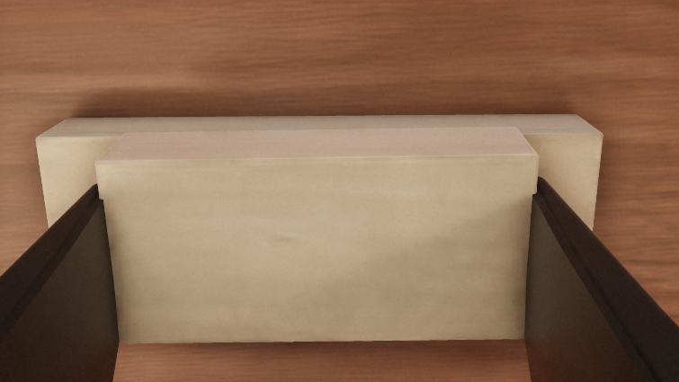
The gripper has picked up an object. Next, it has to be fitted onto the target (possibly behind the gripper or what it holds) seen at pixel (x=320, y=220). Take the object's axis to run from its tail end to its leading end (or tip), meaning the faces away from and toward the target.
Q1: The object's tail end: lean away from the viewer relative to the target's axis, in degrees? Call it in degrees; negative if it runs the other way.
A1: 1
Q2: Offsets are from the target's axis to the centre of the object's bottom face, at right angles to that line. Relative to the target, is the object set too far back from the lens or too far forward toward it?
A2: Too far forward toward the lens, 2.0 mm.
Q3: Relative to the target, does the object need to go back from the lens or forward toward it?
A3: Back from the lens, 2.0 mm.
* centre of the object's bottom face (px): (322, 215)
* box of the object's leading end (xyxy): [123, 125, 516, 298]
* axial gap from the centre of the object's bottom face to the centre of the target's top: 2.7 mm
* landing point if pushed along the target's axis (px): (322, 209)
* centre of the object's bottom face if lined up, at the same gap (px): (320, 227)
